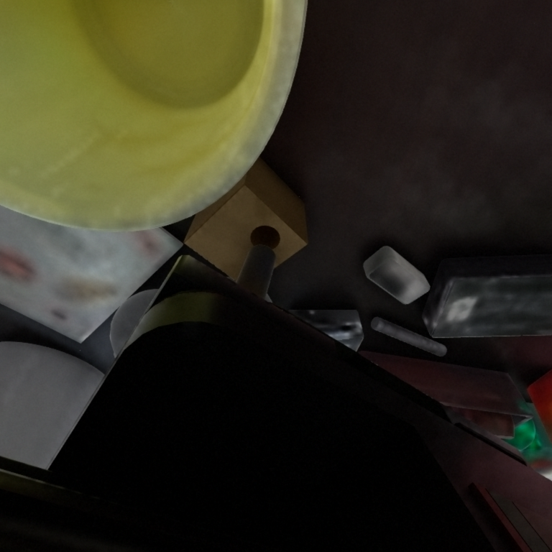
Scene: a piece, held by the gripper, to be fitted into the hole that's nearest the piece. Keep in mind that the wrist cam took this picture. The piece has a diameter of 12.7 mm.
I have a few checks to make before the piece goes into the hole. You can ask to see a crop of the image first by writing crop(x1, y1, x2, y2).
crop(220, 210, 320, 310)
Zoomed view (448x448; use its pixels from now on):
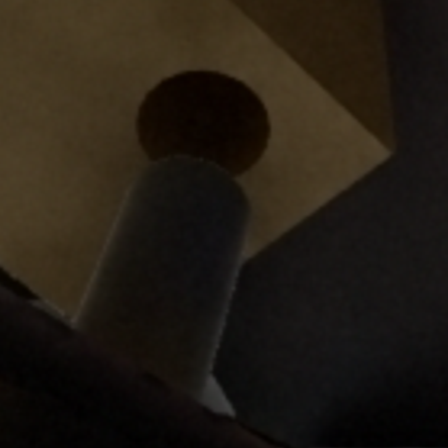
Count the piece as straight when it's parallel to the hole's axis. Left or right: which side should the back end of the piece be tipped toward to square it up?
Right
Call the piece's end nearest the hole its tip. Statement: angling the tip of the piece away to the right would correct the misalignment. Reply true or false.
false
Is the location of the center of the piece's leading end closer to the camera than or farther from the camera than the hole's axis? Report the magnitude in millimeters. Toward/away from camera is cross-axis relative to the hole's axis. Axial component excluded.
farther, 4.5 mm
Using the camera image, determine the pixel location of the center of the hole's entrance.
(203, 128)
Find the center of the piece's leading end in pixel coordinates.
(190, 207)
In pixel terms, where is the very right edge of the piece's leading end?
(253, 218)
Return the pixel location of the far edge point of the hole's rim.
(198, 183)
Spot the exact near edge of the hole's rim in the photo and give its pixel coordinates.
(208, 70)
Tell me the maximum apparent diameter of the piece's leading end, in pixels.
128 px
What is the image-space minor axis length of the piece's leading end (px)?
102 px
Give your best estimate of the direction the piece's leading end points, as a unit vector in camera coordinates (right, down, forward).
[0.16, -0.61, 0.77]
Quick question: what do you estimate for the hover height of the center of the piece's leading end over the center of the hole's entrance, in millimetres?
7.6 mm
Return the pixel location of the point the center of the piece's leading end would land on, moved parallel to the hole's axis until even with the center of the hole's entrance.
(194, 163)
